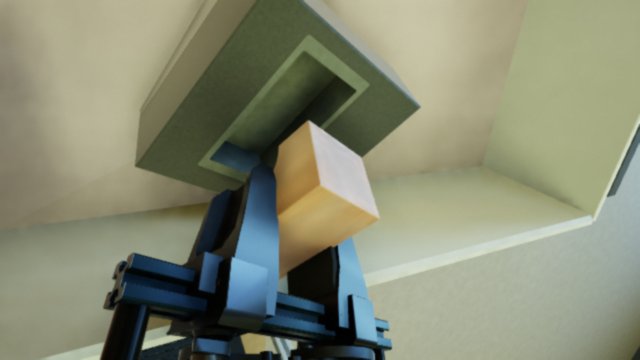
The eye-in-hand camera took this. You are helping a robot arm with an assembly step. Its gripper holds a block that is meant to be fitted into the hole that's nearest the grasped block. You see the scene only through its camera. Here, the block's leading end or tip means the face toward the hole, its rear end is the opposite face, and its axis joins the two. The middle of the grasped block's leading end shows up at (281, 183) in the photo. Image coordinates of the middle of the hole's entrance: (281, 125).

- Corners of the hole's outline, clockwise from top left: (303, 49), (357, 90), (265, 181), (209, 159)
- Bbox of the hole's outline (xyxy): [209, 49, 357, 181]
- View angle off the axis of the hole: 41°
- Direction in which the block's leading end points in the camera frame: [-0.14, -0.75, 0.65]
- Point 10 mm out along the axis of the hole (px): (286, 141)

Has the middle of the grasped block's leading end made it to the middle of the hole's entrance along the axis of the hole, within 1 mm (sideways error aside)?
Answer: No
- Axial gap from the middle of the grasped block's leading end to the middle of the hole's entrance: 2.18 cm
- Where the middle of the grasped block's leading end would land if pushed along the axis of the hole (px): (272, 146)

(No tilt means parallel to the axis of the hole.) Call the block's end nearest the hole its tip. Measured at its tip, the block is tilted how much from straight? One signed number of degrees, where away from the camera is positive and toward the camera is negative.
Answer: +2°

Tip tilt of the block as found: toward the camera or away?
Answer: As found, the tip is tilted 2° away from the camera.

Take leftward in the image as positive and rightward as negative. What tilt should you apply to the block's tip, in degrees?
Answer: 7°

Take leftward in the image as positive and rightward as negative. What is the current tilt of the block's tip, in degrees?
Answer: -7°

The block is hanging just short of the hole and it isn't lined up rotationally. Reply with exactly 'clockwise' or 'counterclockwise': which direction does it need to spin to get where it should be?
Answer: counterclockwise

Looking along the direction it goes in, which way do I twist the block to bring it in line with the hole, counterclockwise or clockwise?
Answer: Twist it 2° counterclockwise.

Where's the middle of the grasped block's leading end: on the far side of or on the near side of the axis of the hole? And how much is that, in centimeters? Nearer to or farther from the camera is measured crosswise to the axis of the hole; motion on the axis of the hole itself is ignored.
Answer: 1.00 cm to the far side

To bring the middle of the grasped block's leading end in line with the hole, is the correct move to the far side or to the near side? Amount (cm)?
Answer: 1.00 cm to the near side
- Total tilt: 7°
